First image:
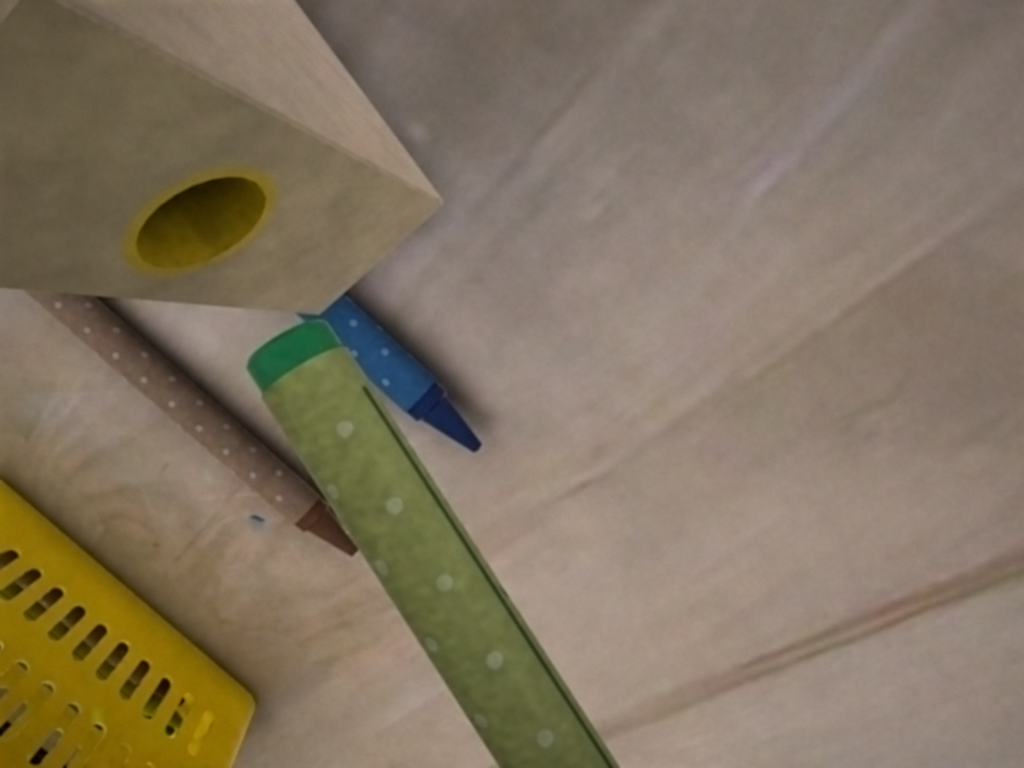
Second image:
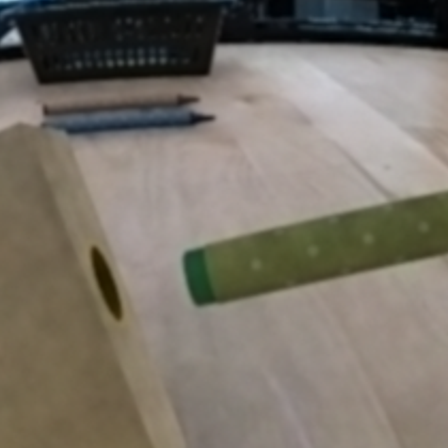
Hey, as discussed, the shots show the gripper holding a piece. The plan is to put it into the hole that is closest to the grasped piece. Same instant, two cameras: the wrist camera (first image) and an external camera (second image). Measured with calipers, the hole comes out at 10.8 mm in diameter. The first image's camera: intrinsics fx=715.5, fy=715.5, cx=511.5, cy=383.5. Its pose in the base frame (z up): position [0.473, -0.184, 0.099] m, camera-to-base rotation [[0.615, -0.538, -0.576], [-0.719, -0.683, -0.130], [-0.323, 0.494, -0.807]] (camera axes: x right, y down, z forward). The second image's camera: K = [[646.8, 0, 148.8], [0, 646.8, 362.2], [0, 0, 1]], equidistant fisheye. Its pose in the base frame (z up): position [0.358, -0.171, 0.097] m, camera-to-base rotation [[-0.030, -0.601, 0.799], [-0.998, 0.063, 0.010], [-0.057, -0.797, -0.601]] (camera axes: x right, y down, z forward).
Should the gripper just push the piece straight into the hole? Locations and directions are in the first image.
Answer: No. Tilt the piece's back end 6 degrees closer to the camera, pivoting on its leading end. Shift the piece 3.4 mm closer to the camera. Then guide it straight in.
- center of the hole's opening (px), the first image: (204, 224)
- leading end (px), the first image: (285, 342)
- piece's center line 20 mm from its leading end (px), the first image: (417, 547)
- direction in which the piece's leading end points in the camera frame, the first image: [-0.55, -0.84, 0.02]
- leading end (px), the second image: (189, 279)
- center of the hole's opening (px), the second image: (107, 283)
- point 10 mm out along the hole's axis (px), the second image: (177, 258)
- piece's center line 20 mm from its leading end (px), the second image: (342, 244)
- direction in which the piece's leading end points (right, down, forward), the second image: [-0.95, 0.21, 0.24]
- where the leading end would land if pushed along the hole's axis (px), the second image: (113, 306)
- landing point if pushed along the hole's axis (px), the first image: (216, 242)

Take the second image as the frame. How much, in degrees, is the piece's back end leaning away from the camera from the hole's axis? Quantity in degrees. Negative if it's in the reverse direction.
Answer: -3

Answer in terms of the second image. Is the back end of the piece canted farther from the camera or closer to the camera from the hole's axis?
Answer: closer
